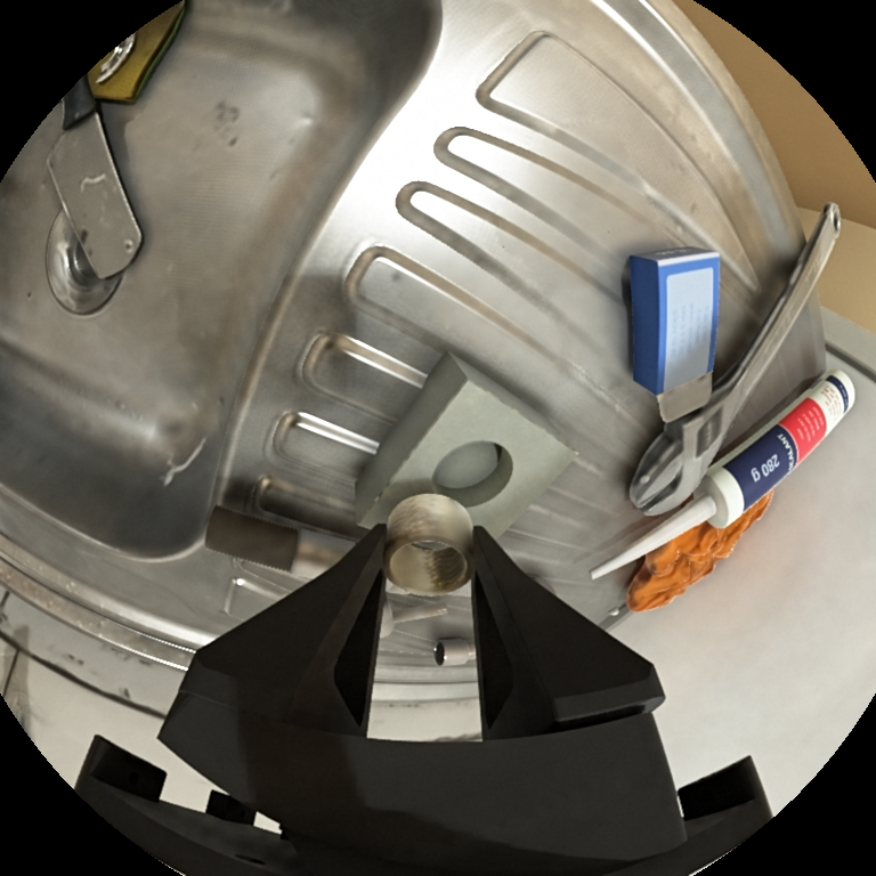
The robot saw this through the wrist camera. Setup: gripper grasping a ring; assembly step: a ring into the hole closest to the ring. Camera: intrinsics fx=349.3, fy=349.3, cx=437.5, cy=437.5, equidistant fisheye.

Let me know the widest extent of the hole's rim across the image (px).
85
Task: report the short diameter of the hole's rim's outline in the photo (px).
62
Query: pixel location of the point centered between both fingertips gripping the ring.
(429,538)
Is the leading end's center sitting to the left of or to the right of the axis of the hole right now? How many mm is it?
21 mm left
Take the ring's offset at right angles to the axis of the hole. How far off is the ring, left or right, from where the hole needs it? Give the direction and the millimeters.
21 mm left
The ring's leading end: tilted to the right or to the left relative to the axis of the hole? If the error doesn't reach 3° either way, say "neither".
right
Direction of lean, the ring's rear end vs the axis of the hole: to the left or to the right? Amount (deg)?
11° left
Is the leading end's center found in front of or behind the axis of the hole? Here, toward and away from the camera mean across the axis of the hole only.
behind
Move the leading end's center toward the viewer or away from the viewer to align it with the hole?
toward
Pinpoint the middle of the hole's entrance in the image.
(473,476)
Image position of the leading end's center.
(430,526)
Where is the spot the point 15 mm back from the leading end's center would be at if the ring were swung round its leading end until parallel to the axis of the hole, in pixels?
(439,559)
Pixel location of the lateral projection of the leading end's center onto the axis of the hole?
(483,497)
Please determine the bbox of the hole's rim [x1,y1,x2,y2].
[431, 441, 513, 507]
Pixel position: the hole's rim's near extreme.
(464,443)
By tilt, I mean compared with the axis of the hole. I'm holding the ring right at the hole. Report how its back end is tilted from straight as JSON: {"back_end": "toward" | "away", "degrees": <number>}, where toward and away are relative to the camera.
{"back_end": "toward", "degrees": 9}
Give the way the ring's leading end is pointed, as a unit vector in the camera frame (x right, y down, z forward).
[0.01, -0.46, 0.89]
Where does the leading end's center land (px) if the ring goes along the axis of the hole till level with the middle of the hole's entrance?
(424,504)
